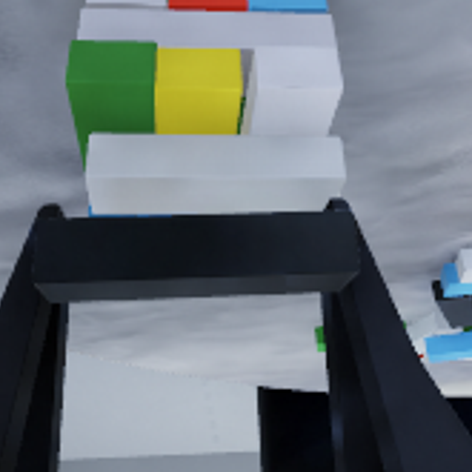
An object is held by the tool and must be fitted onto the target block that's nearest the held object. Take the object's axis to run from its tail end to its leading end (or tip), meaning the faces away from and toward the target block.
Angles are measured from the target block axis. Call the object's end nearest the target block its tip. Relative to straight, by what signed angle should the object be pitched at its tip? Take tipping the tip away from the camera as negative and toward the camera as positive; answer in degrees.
-8°
